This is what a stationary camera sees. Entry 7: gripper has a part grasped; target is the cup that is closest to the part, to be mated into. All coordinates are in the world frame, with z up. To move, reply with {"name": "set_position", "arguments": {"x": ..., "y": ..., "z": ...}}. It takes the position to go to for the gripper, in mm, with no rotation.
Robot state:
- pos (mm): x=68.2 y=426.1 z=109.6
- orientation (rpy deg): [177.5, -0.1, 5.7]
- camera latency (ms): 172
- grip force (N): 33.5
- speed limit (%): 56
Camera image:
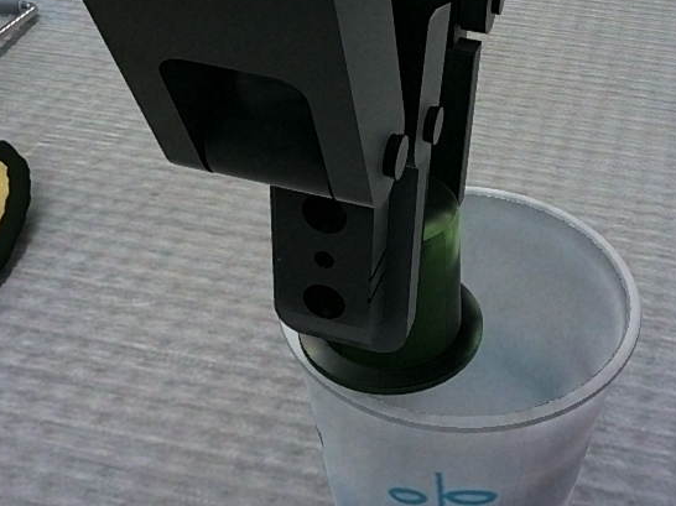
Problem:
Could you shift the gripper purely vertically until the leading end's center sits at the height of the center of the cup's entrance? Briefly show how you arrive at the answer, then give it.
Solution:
Now at x=68.2 y=426.1 z=109.6
Move by x=0.0 y=0.0 z=-3.9
x: 68.2 + 0.0 = 68.2
y: 426.1 + 0.0 = 426.1
z: 109.6 - 3.9 = 105.7
So: {"name": "set_position", "arguments": {"x": 68.2, "y": 426.1, "z": 105.7}}
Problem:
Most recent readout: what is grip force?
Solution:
33.5 N
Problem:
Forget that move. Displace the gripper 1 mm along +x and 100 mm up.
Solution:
{"name": "set_position", "arguments": {"x": 69.2, "y": 426.1, "z": 209.6}}
